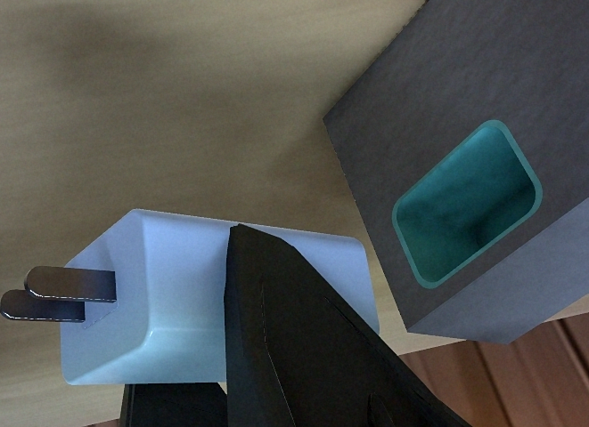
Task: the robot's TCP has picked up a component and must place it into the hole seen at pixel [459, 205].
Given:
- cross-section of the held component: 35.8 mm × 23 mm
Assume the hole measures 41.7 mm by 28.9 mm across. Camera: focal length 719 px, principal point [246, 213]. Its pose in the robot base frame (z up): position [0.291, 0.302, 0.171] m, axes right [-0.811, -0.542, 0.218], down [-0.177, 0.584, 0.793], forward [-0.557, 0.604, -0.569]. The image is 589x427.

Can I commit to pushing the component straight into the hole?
No. Tilt the component's tail end 3° up in the image, pivoting on its leading end. Twist it 15° counterclockwise, as seen from its tail end. Move the component 31.7 mm up in the image and 18.4 mm away from the camera. Then guide it straight in.
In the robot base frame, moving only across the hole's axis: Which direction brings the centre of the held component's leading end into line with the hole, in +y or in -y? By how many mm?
-y, 7.9 mm
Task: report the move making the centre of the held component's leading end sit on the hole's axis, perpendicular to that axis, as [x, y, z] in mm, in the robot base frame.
[0.0, -7.9, -35.8]
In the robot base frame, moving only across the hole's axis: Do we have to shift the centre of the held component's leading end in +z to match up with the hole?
No
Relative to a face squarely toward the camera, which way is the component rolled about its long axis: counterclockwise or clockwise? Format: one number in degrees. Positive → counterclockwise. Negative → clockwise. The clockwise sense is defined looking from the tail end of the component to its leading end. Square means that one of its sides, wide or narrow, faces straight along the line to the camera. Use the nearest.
17
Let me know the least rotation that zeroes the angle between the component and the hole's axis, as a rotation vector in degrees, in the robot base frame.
[0, 3, -2]
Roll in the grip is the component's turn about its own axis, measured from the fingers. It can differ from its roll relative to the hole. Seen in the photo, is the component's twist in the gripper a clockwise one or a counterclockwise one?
It's a clockwise twist.
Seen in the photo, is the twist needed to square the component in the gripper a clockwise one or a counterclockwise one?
It's a counterclockwise twist.
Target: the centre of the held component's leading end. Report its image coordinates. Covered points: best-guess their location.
[313, 312]
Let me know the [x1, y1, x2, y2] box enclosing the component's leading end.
[256, 230, 385, 384]
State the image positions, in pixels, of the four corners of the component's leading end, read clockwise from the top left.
[256, 284], [362, 230], [385, 347], [269, 384]
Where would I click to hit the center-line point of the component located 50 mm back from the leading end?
[85, 300]
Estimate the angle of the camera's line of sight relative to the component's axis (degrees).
50°
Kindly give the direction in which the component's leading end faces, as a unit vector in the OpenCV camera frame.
[0.82, 0.12, 0.56]
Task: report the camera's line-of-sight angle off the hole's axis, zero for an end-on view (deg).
40°
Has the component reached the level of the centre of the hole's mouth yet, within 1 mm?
No
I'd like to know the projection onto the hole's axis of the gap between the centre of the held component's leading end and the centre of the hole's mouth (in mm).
59.2 mm
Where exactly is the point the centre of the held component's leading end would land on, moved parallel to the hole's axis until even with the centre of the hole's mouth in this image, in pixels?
[491, 335]
